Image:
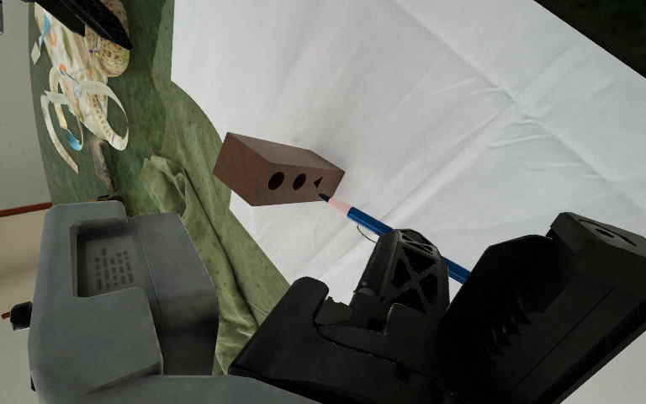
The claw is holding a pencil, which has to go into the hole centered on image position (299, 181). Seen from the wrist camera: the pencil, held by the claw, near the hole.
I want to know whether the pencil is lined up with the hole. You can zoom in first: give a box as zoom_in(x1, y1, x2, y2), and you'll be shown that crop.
zoom_in(280, 130, 380, 230)
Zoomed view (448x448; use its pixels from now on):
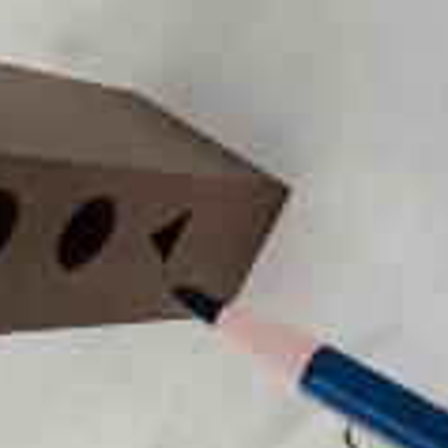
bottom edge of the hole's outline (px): (62, 268)
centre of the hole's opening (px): (87, 233)
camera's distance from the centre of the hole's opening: 15.4 cm
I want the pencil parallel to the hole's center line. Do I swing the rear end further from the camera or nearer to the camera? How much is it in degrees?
2 deg nearer
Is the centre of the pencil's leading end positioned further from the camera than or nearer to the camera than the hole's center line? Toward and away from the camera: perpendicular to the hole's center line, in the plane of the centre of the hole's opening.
further
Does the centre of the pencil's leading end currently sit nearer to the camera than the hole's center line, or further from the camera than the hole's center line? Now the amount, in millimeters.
8.1 mm further
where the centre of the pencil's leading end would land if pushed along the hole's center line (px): (114, 248)
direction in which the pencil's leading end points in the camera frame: [-0.80, -0.46, 0.38]
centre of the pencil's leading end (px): (173, 289)
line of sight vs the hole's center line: 60 deg
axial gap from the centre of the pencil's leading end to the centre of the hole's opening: 10.5 mm
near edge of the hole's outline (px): (68, 220)
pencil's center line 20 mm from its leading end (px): (303, 363)
